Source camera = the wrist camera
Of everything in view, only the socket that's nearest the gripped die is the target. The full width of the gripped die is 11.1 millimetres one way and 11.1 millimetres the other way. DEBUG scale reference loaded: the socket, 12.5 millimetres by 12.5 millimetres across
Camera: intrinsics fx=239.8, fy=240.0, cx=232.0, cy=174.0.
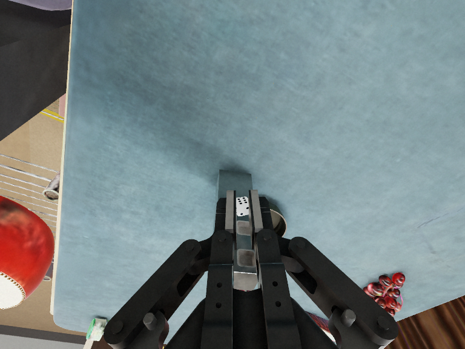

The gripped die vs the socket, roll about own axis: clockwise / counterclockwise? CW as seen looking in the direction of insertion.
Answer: Counterclockwise
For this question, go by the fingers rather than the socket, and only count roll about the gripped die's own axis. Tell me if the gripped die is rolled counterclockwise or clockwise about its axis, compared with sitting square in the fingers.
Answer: Counterclockwise
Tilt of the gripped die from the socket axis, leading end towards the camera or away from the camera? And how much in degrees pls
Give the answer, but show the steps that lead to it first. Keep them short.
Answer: Leading end at (242, 211)
10 mm back along its center line: (242, 201)
If it were straight, that would be at (245, 203)
The difference has a component of 0.5 px away from the camera
At about 0.95 px/mm, that's 0.5 / 0.95 = 0.5 mm
Its back end leans asin(0.5 / 10) = 3° that way, so its leading end points towards the camera
Final answer: Towards, 3°
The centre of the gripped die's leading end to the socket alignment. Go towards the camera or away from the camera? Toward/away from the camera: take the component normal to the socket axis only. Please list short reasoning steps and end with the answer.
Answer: Leading end at (242, 211), socket at (244, 227)
Gap along the axis ≈ 22.1 mm
Pushed straight in, it lands at (236, 229)
Its miss has a component of 4.1 px towards the camera
Scale that way ≈ 0.95 px/mm
Offset = 4.1 / 0.95 = 4.3 mm
Final answer: Away
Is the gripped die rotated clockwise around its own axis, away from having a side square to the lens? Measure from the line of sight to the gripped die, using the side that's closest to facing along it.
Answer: No
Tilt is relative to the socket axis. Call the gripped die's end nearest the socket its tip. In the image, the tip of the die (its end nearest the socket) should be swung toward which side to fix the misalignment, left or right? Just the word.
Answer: left
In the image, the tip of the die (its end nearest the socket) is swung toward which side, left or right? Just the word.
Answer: right
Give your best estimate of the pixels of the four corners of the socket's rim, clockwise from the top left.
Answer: (237, 221), (251, 222), (252, 234), (237, 233)
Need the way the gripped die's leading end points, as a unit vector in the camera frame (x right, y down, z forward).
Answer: [0.03, 0.83, 0.55]
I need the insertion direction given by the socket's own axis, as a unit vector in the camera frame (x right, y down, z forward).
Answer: [-0.19, 0.75, 0.63]
